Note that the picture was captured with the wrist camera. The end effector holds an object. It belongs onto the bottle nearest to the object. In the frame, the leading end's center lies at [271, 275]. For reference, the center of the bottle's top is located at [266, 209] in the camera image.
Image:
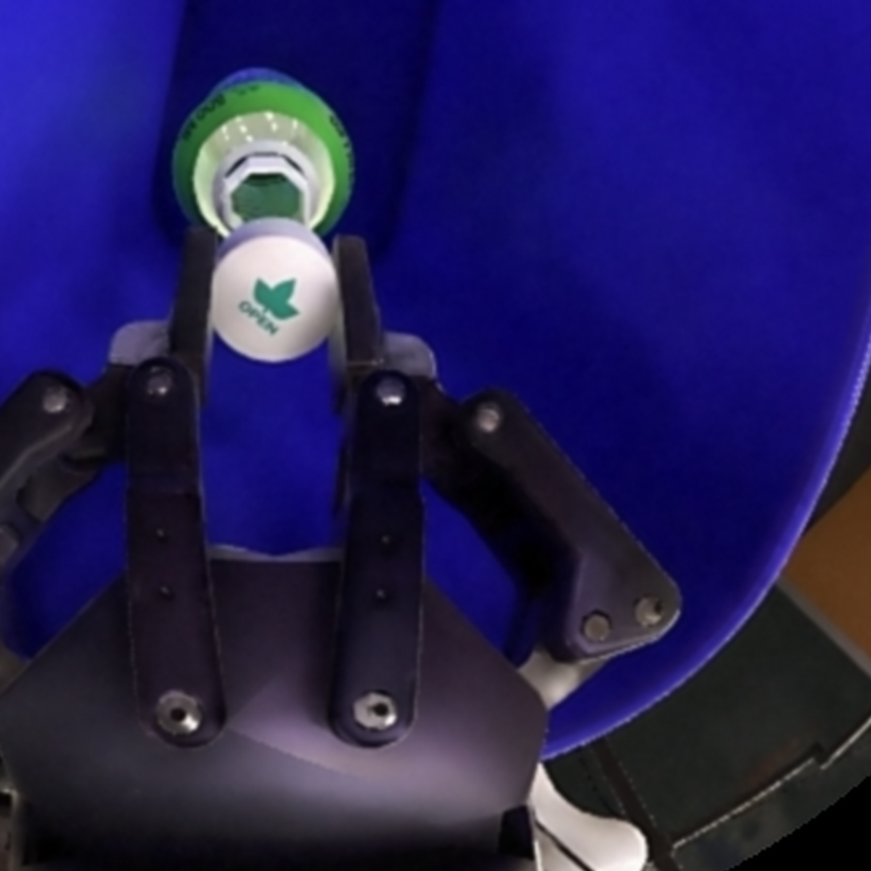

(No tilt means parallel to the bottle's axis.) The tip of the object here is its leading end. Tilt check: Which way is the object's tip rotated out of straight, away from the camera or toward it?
The tip is rotated 5° away from the camera.
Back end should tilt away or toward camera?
away
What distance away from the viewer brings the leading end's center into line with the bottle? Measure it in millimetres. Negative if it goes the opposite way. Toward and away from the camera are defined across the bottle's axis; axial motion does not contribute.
-13.5
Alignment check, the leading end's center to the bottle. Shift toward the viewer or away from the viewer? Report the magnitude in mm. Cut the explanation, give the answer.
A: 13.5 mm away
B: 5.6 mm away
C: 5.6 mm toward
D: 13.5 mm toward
D
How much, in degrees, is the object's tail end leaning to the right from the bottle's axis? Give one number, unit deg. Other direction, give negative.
0
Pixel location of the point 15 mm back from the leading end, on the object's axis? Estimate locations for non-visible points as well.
[273, 292]
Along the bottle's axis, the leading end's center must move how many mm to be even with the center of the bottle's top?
Unclear from nearly end-on: roughly 0 to 16 mm. A look from the side would settle it.
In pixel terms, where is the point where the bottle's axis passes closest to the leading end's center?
[268, 223]
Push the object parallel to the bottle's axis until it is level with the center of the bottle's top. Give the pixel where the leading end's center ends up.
[270, 257]
